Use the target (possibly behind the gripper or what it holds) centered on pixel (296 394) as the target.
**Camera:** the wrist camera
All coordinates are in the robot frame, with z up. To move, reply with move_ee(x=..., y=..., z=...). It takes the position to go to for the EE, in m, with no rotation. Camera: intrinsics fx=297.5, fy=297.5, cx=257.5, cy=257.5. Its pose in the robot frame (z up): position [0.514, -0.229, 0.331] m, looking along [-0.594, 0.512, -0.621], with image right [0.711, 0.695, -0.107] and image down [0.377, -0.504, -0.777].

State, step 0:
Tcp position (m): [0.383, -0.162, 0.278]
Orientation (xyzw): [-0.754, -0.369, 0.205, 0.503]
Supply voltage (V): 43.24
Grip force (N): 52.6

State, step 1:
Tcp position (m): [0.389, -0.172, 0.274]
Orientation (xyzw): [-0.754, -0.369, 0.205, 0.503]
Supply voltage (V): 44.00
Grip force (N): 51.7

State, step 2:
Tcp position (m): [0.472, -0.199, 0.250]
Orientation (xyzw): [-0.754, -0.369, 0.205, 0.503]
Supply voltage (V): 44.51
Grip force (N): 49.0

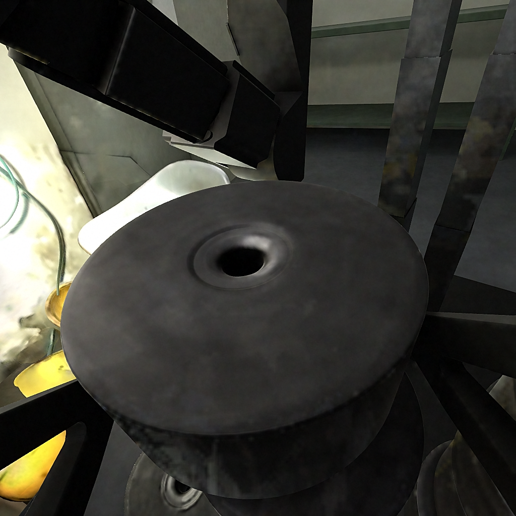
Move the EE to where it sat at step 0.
move_ee(x=0.383, y=-0.162, z=0.278)
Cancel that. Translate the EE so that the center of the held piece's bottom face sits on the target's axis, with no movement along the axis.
move_ee(x=0.486, y=-0.194, z=0.250)
